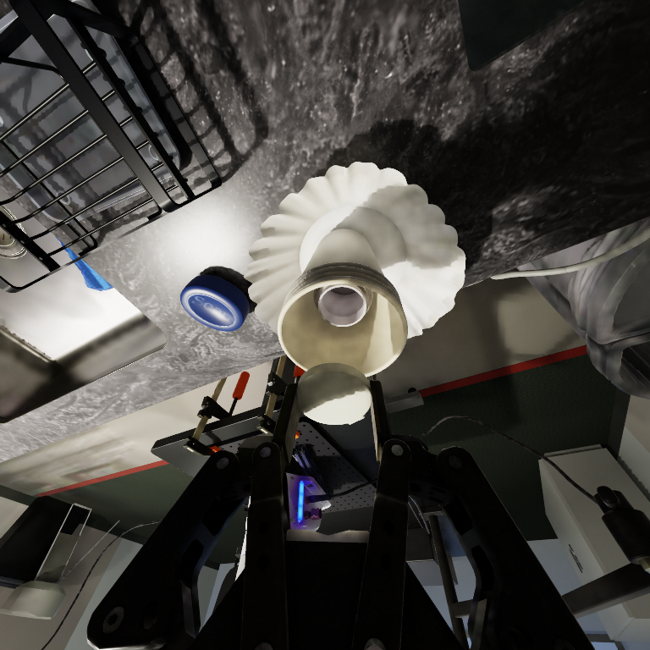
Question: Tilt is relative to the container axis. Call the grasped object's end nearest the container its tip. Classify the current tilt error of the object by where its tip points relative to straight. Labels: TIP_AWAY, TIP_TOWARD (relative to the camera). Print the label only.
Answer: TIP_AWAY

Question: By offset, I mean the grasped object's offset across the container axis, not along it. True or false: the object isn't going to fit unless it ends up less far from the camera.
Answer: True

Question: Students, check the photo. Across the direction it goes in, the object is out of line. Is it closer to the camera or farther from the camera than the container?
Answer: Farther

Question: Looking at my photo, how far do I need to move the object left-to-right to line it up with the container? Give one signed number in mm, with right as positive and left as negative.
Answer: +4.2 mm
